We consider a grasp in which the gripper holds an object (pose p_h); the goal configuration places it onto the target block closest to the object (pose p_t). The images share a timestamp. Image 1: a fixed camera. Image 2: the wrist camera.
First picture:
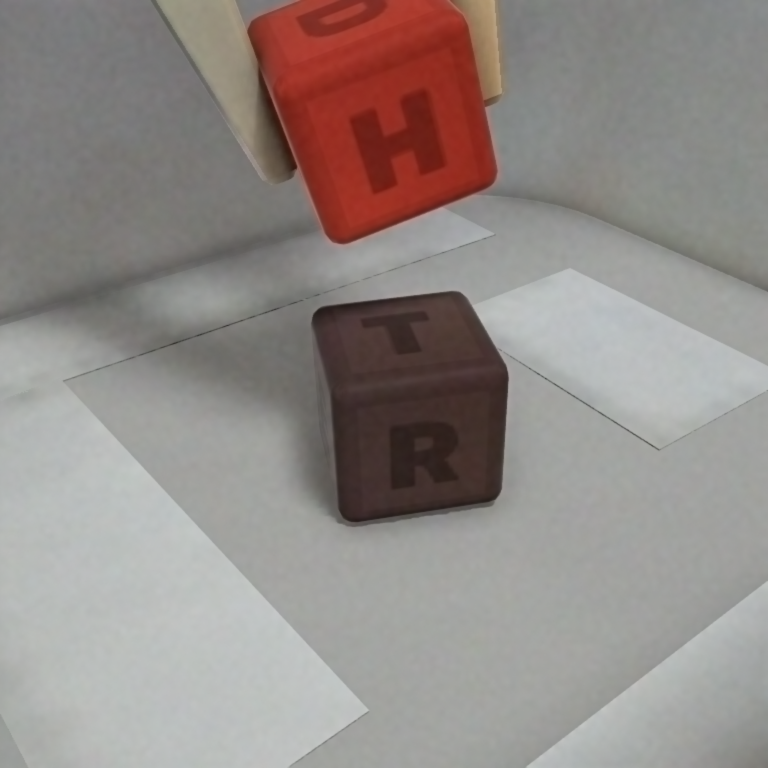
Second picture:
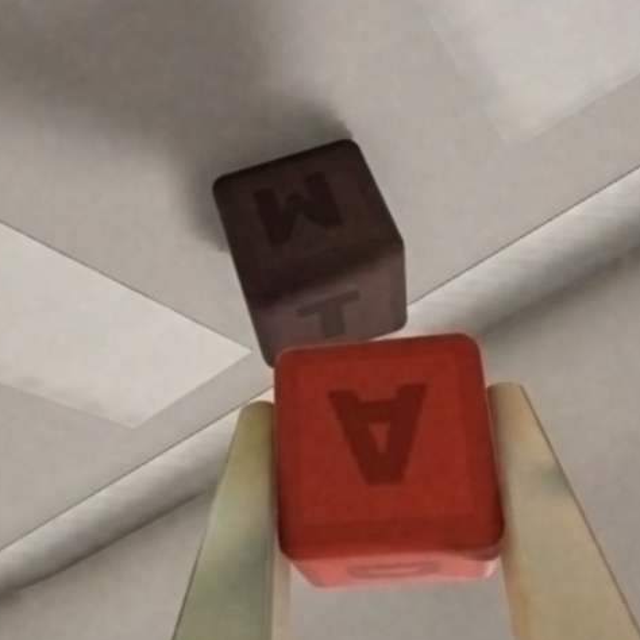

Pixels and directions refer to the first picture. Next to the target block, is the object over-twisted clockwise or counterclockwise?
counterclockwise
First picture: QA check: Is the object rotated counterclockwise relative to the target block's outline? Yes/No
Yes
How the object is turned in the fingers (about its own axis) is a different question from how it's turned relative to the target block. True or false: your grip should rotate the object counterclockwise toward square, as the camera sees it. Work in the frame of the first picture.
False
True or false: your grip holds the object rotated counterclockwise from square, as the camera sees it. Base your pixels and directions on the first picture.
True
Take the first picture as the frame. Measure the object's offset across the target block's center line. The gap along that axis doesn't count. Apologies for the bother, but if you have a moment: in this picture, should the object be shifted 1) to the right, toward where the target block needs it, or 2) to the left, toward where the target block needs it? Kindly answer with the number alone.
1
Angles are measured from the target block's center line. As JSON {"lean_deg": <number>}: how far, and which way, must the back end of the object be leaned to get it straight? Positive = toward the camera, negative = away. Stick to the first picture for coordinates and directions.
{"lean_deg": -10}
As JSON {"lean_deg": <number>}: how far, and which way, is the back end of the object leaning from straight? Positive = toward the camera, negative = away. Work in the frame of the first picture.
{"lean_deg": 10}
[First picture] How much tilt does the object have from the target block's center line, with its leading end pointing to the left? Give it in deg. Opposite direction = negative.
-13
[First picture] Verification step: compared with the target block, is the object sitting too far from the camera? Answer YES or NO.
YES
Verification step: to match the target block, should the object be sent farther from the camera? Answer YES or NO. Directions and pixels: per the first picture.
NO
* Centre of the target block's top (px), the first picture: [404, 332]
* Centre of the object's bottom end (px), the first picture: [395, 181]
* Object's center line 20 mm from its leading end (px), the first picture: [367, 89]
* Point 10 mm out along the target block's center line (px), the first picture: [403, 287]
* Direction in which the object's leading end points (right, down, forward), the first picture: [0.26, 0.69, 0.67]
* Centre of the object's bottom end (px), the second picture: [380, 370]
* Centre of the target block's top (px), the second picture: [335, 316]
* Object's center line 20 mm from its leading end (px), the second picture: [389, 481]
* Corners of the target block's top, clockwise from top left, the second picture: [250, 297], [404, 249], [408, 332], [273, 375]
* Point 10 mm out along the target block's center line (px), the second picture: [349, 355]
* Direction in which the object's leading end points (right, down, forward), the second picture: [-0.04, -0.87, 0.49]
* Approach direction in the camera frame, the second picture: [-0.29, -0.75, 0.59]
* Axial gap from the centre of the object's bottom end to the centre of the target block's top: 24.6 mm
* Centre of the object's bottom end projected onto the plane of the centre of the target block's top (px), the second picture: [338, 266]
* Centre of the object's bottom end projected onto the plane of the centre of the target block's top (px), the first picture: [397, 290]
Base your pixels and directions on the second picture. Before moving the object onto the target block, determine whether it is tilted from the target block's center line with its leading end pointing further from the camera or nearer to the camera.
Nearer
